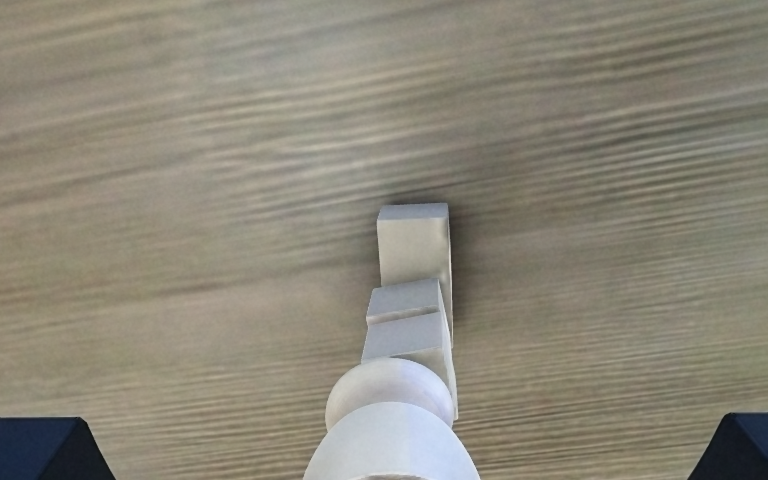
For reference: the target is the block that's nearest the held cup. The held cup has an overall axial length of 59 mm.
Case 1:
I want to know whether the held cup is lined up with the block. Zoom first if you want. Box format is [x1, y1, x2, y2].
[260, 280, 460, 480]
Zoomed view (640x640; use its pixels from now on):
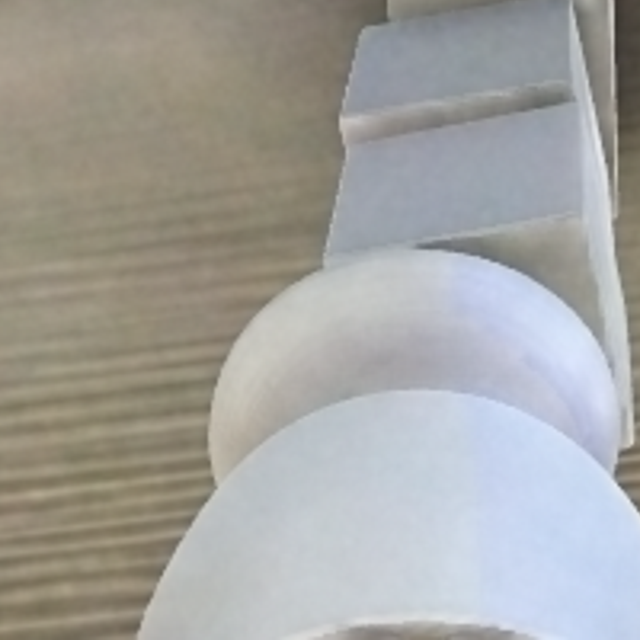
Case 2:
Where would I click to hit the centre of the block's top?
(479, 360)
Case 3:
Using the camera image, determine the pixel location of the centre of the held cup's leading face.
(414, 427)
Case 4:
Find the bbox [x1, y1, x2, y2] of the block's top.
[315, 216, 639, 496]
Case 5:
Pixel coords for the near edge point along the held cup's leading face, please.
(425, 244)
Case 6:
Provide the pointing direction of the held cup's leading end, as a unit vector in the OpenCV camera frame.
[0.00, -0.31, 0.95]
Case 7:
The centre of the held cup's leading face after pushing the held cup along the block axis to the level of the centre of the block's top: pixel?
(422, 342)
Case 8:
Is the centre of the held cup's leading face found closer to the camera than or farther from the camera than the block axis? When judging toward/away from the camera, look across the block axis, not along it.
closer
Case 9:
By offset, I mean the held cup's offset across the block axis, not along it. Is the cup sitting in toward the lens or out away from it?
in
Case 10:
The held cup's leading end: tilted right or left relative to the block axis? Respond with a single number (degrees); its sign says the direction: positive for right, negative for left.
-3.8
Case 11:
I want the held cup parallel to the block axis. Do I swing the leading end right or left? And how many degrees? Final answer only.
3.8° right
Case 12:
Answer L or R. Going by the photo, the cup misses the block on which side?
L
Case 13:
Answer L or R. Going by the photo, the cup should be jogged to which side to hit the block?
R
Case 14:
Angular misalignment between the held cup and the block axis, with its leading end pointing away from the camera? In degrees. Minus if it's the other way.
0.5
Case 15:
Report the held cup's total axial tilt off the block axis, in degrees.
3.8
